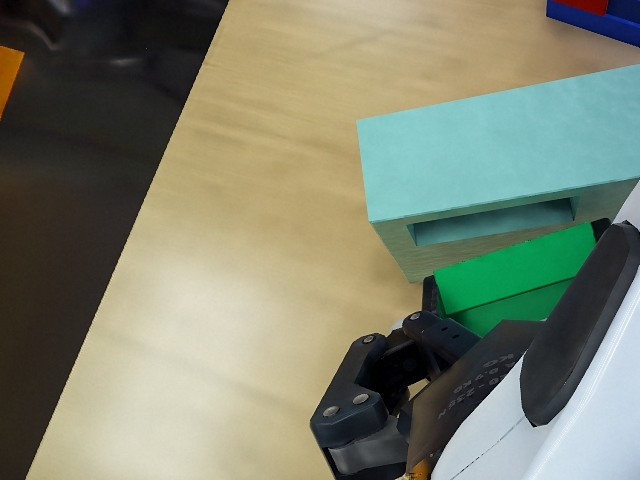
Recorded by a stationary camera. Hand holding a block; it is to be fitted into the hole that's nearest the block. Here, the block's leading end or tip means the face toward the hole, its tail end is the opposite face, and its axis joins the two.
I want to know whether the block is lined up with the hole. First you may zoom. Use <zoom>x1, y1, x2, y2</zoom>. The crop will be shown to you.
<zoom>280, 90, 640, 450</zoom>
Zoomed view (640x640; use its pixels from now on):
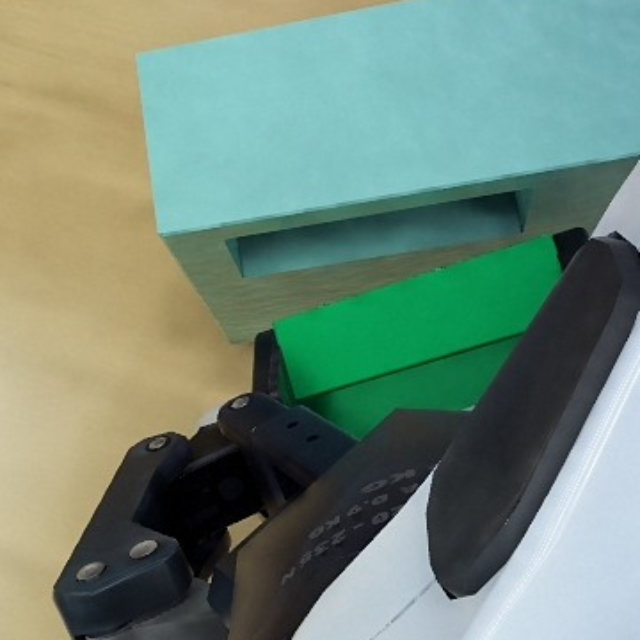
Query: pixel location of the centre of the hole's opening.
[377, 236]
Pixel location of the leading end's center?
[417, 296]
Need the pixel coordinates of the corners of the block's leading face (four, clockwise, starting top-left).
[270, 321], [550, 232], [559, 271], [302, 351]
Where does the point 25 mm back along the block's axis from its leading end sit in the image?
[450, 399]
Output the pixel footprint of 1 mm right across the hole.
4.5
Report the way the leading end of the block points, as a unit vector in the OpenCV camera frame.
[-0.20, -0.91, 0.36]
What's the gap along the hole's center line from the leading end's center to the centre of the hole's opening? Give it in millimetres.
13.4 mm
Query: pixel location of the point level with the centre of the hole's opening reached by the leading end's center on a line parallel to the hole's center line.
[407, 241]
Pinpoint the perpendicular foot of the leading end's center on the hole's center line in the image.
[387, 292]
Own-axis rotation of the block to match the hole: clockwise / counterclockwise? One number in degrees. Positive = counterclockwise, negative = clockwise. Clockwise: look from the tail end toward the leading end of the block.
-8
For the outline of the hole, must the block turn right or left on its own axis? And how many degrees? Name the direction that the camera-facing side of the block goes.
Right, 8°
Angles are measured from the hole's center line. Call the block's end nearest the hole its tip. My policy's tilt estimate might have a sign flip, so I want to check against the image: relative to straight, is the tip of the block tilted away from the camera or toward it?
The tip is tilted away from the camera.
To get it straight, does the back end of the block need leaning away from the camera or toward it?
Away from the camera
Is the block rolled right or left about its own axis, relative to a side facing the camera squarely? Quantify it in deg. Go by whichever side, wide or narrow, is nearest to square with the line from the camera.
Left, 4°
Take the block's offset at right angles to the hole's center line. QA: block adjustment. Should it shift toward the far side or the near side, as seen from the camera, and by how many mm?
Near side, 8.3 mm
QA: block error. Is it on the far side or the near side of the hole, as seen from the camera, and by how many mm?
Far side, 8.3 mm
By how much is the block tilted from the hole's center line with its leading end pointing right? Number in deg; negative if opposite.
-7
